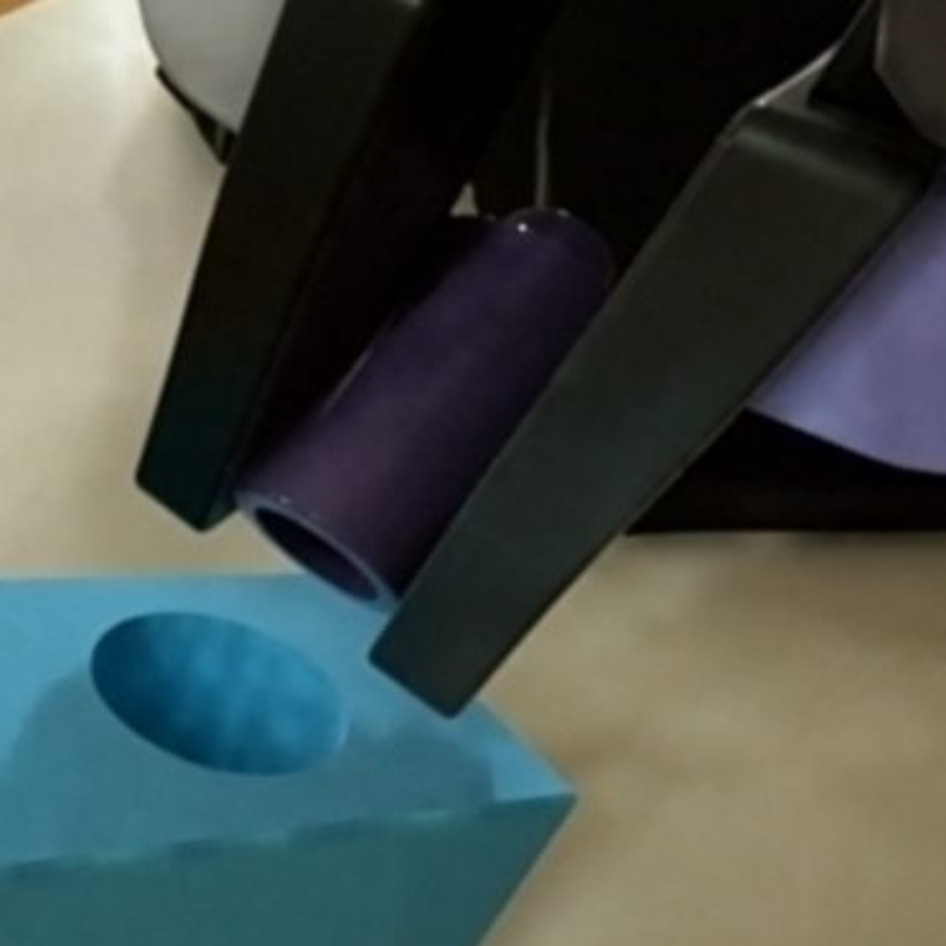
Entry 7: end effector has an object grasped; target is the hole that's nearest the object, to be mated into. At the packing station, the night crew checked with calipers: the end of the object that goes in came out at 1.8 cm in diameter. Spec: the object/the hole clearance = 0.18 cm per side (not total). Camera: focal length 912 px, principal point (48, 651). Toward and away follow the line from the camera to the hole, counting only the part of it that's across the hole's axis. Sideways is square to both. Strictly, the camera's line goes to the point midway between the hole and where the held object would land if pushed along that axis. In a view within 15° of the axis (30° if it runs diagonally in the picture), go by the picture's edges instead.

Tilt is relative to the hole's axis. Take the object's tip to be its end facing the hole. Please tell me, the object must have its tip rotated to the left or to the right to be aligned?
To the right.

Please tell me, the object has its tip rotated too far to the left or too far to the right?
Too far to the left.

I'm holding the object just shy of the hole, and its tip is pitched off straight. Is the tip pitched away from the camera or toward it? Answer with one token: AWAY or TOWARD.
TOWARD

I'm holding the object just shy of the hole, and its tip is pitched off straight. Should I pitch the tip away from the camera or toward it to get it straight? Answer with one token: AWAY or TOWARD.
AWAY

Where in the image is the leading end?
(314, 554)

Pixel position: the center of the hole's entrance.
(218, 684)

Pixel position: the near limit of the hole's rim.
(188, 760)

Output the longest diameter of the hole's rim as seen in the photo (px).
267

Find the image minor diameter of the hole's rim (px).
147

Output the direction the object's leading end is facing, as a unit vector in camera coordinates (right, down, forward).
[-0.62, 0.78, 0.04]

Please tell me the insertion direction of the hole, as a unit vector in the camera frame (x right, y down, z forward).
[-0.16, 0.81, 0.57]

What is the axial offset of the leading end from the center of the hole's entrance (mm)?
13.2

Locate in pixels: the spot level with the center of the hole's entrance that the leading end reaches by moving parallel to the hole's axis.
(262, 693)

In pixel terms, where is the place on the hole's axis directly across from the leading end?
(265, 545)

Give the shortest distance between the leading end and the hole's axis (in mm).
3.7
